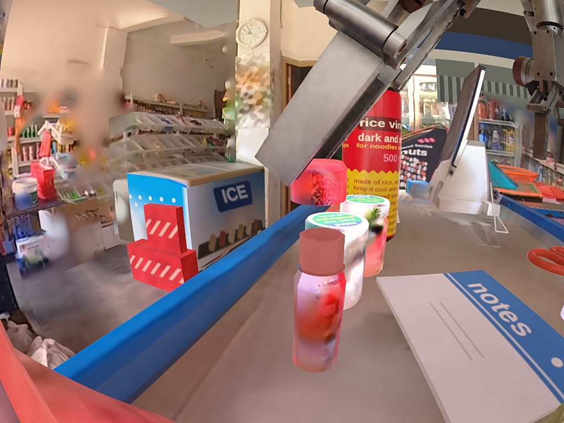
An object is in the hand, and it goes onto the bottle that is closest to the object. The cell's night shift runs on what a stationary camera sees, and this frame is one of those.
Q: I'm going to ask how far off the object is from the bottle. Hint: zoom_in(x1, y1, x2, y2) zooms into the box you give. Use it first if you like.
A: zoom_in(250, 130, 390, 270)
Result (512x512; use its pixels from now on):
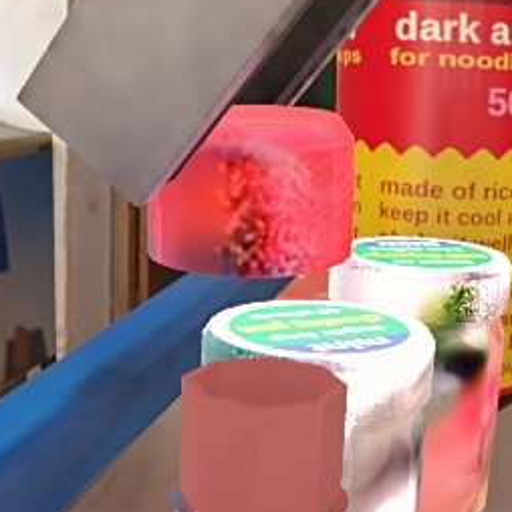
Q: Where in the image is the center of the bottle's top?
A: (264, 381)
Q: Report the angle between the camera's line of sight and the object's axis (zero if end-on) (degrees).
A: 75
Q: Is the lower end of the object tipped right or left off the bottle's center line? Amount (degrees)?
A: 1 deg right
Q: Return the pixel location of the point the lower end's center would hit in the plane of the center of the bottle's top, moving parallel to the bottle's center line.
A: (246, 371)
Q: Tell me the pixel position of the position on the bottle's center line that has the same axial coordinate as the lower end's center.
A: (268, 258)
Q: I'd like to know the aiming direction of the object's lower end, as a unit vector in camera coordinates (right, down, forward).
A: [0.03, 0.95, 0.30]
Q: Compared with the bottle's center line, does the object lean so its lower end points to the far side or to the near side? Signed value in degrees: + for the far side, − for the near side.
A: +4
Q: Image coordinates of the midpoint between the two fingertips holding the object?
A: (160, 116)
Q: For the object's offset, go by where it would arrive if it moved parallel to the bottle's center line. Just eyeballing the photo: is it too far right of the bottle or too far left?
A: It's too far left.
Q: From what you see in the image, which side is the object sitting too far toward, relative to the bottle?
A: The left
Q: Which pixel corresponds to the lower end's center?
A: (249, 251)
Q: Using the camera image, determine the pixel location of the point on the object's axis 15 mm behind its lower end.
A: (249, 146)
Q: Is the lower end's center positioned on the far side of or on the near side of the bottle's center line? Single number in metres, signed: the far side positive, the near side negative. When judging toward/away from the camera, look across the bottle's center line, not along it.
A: +0.0040
